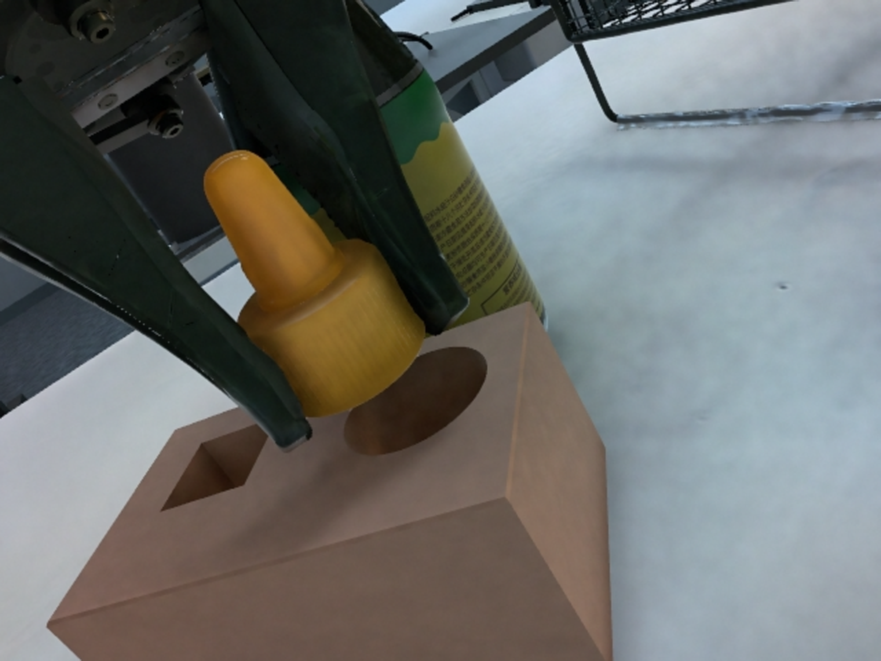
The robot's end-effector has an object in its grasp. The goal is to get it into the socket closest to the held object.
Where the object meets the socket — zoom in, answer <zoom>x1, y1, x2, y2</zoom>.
<zoom>130, 140, 650, 660</zoom>
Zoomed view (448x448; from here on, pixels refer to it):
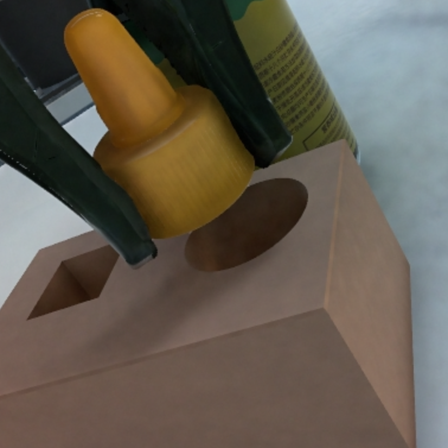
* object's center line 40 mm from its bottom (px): [97, 41]
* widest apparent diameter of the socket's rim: 140 px
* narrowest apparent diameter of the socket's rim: 66 px
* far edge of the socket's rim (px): [227, 197]
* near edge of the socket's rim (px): [265, 251]
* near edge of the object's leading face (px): [212, 221]
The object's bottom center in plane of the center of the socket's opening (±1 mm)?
no
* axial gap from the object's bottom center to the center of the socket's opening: 11 mm
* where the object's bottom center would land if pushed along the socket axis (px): [219, 229]
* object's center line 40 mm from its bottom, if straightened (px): [95, 39]
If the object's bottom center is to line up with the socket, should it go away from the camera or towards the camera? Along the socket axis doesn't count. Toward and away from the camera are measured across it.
towards
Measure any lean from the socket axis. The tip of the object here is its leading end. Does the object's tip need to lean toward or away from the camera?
It needs to lean toward the camera.
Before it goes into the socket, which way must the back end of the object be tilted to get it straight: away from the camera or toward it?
The back end must be tilted 4° away from the camera.
